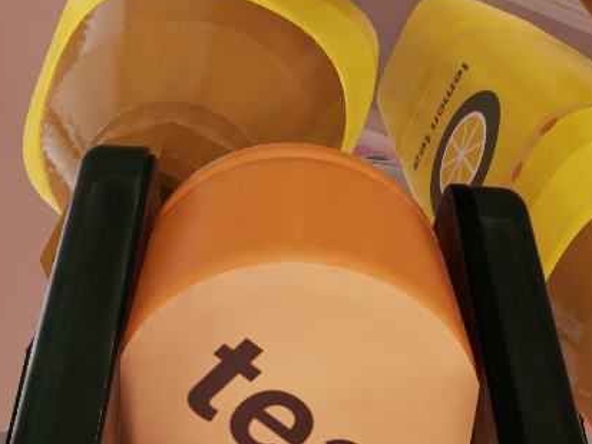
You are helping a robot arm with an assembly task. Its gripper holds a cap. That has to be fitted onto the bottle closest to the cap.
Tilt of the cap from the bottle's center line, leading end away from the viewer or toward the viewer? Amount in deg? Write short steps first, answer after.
If it were straight, the cap would be seen about 29° from end-on
It's seen about 34° from end-on
Its tail end leans 34 - 29 = 5° away from the viewer, so its leading end points toward the viewer
=> 5 deg toward
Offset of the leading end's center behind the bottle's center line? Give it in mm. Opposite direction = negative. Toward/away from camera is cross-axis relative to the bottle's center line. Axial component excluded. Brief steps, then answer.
Leading end at (290, 272), bottle at (147, 270)
Gap along the axis ≈ 8.6 mm
Pushed straight on, it lands at (289, 234)
Its miss has a component of 55.9 px toward the viewer
Scale that way ≈ 7.78 px/mm
Offset = 55.9 / 7.78 = 7.2 mm
=> -7.2
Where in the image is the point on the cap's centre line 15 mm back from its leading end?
(292, 373)
